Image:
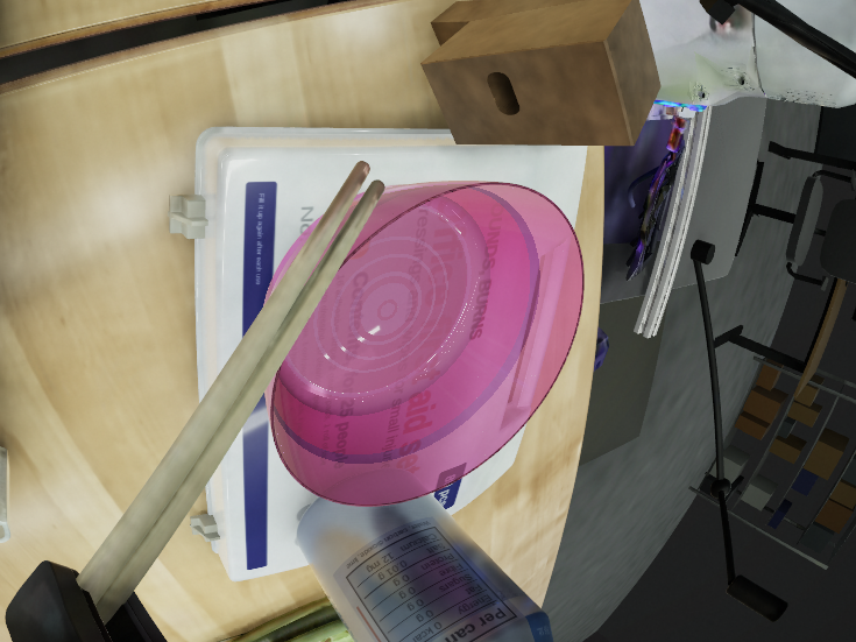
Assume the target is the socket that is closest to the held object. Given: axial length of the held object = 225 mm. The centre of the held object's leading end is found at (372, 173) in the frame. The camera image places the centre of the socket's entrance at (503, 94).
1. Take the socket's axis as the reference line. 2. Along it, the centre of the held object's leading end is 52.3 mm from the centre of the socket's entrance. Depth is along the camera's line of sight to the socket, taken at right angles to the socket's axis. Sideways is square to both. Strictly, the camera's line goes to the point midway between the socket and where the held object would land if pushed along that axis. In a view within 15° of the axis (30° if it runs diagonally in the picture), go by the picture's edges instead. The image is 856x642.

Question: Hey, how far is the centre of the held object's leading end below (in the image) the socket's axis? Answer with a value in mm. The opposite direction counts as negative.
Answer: -10.2
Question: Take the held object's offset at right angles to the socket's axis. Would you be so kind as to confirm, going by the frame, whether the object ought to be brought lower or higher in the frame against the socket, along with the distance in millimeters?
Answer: Lower, 10.2 mm
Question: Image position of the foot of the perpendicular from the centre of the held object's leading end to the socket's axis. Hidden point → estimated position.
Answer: (401, 203)
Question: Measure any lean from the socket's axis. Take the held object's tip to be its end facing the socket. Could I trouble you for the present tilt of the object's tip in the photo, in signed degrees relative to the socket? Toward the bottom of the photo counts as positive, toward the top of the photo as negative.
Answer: -14°
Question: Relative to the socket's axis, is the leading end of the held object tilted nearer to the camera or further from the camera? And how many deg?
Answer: 0°
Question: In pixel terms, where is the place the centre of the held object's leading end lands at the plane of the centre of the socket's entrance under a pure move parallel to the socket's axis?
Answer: (480, 69)
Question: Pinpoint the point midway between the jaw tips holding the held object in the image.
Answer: (66, 600)
